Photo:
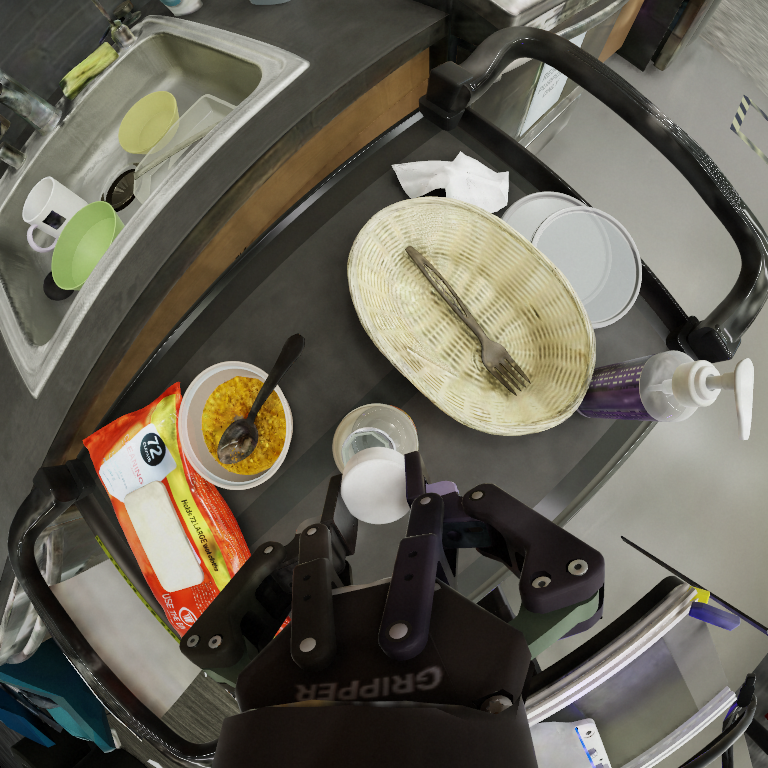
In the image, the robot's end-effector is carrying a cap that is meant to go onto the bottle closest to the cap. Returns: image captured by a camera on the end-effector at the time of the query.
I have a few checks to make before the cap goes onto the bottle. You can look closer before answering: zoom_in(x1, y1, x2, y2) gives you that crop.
zoom_in(320, 370, 490, 540)
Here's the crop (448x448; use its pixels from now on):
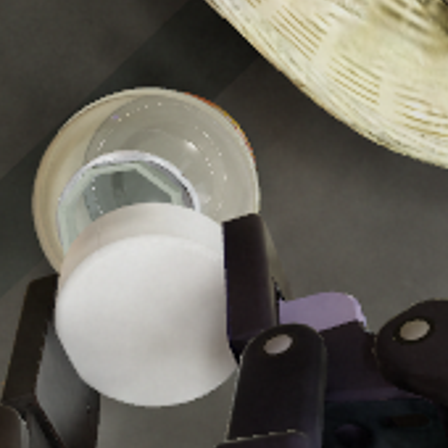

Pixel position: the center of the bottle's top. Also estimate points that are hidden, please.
[120, 226]

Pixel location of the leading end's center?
[154, 288]

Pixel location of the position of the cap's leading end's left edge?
[59, 290]

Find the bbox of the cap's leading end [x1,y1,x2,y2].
[59, 202, 248, 368]

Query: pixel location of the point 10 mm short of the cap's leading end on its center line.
[154, 315]

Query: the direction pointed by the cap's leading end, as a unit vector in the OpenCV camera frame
[-0.02, -0.25, 0.97]

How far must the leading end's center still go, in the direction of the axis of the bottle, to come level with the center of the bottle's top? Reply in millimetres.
Hard to tell from nearly end-on: probably 33 to 56 mm. A side view would help.

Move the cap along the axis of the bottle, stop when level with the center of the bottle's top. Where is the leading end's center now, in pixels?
[172, 254]

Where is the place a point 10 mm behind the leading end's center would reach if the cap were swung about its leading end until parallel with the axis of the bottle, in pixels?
[148, 299]

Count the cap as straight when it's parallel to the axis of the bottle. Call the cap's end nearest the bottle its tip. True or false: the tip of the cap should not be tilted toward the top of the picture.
True

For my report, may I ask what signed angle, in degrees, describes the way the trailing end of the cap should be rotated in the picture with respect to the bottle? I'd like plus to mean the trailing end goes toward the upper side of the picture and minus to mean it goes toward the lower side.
+18°

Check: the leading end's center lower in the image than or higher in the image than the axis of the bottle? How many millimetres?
6 mm lower

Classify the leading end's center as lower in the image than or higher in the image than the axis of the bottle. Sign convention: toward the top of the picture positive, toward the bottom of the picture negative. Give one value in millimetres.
-6

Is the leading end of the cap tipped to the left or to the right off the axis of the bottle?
Left

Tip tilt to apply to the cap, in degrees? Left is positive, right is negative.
-6°
